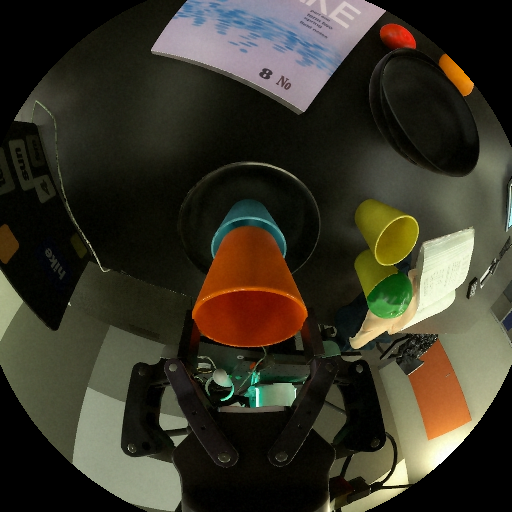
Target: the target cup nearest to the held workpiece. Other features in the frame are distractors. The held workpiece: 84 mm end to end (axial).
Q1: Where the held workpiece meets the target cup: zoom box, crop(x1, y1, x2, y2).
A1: crop(170, 150, 380, 360)
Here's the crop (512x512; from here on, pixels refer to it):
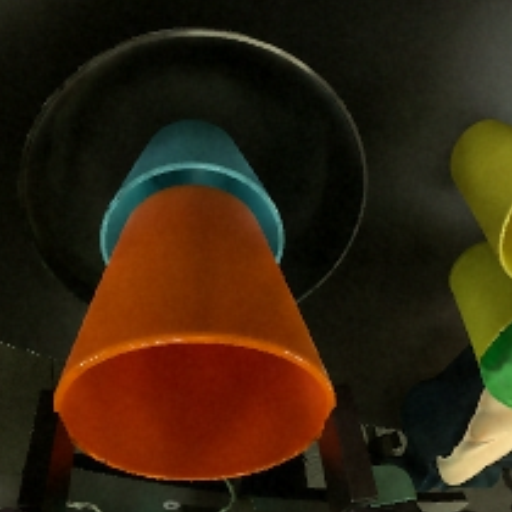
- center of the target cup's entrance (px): [192, 247]
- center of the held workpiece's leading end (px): [192, 241]
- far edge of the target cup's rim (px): [193, 312]
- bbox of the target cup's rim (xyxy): [105, 169, 278, 311]
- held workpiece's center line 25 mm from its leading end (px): [192, 283]
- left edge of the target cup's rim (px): [105, 249]
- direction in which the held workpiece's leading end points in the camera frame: [-0.04, -0.64, 0.77]
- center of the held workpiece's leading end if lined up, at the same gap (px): [192, 256]
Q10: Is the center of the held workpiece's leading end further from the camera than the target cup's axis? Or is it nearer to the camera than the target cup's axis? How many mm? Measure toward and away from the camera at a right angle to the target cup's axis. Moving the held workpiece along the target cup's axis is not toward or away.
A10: nearer, 7.6 mm
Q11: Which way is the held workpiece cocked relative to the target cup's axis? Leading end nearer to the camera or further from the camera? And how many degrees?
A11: nearer, 3°
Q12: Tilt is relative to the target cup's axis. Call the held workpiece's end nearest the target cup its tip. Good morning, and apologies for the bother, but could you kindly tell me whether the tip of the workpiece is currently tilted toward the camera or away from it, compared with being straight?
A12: Toward
